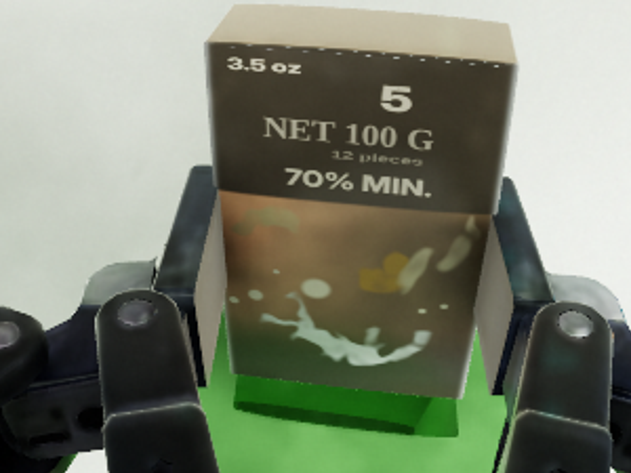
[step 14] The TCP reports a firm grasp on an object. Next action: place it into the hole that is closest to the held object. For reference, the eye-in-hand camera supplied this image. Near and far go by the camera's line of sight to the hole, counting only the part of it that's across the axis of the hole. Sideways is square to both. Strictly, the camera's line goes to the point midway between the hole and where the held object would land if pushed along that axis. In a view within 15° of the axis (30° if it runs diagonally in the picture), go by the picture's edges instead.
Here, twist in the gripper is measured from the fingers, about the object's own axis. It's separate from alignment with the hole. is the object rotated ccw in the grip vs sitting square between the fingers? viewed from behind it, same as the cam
no
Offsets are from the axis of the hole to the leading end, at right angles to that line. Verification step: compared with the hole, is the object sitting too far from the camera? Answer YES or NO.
YES
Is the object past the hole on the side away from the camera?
Yes
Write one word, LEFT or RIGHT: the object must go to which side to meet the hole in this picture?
RIGHT
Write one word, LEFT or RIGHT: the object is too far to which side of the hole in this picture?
LEFT
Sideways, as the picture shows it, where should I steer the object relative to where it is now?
Further right
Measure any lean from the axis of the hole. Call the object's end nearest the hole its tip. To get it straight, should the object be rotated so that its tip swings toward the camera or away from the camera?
Away from the camera
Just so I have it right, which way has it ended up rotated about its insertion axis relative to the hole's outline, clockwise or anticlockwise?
Clockwise
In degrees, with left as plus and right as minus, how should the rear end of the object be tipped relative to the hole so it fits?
-13°
